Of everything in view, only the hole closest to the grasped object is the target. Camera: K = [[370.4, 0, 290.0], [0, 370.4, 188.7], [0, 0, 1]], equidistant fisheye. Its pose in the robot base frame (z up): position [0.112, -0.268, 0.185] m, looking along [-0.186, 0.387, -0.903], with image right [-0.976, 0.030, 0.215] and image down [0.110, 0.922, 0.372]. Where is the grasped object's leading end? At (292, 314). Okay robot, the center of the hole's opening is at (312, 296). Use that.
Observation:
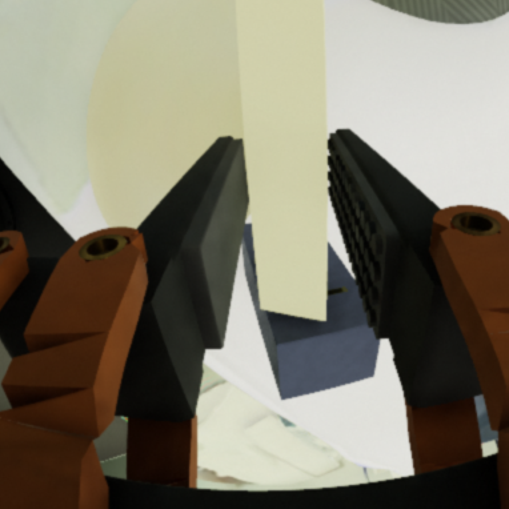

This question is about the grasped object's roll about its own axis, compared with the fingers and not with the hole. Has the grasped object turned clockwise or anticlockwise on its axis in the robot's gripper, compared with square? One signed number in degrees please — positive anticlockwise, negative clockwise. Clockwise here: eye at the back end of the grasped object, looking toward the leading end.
-20

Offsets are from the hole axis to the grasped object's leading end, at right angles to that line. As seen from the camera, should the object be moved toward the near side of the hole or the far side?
far

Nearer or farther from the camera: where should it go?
farther

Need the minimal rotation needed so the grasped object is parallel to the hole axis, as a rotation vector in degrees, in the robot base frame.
[0, 0, 0]

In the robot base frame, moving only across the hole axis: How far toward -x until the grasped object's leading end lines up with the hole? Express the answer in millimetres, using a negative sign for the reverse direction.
10.9

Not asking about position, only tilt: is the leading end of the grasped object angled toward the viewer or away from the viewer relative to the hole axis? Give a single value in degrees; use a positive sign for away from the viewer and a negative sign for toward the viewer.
0

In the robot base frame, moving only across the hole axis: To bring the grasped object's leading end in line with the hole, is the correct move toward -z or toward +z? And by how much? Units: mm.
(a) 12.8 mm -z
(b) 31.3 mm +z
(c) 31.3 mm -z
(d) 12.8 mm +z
a

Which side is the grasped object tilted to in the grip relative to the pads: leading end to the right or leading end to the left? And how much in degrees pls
1° left

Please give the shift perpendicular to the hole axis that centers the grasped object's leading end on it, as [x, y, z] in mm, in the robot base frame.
[-10.9, 0.0, -12.8]

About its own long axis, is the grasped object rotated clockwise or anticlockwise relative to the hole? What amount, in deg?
33° clockwise
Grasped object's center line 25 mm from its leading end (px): (290, 258)
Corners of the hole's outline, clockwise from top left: (279, 299), (341, 287), (343, 291), (281, 304)
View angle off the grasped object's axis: 48°
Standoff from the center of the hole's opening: 3.5 mm
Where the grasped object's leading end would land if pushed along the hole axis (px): (293, 321)
